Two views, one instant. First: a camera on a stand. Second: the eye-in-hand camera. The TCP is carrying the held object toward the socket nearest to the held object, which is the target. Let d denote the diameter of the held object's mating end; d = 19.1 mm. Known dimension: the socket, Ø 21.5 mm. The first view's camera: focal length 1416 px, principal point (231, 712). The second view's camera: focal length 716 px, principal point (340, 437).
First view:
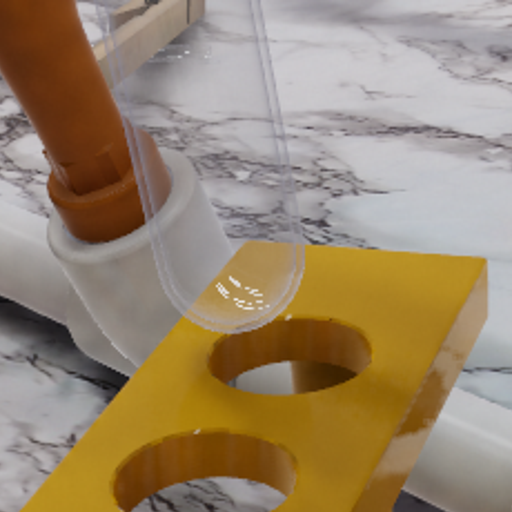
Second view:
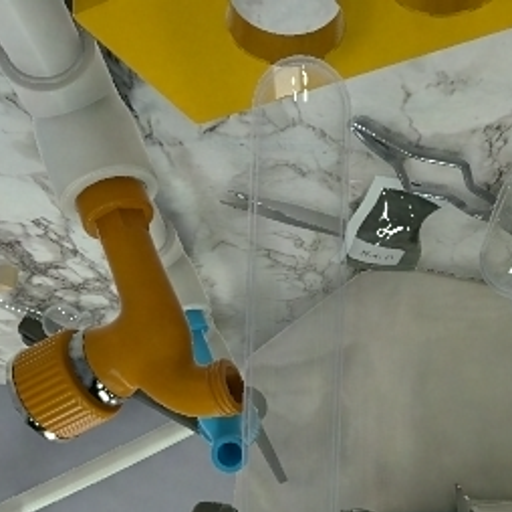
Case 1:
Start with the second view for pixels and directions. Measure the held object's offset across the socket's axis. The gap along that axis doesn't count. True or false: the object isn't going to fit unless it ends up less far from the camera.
True
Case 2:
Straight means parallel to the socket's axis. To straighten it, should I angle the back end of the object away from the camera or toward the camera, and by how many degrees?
Toward the camera, 13 degrees
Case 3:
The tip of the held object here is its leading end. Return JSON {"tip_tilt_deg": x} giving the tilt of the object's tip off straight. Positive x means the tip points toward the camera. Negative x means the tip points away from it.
{"tip_tilt_deg": 13}
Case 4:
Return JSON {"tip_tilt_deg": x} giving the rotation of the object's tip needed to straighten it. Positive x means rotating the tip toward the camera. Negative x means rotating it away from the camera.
{"tip_tilt_deg": -13}
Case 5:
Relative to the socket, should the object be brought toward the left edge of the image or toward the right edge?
It should be brought toward the left edge.
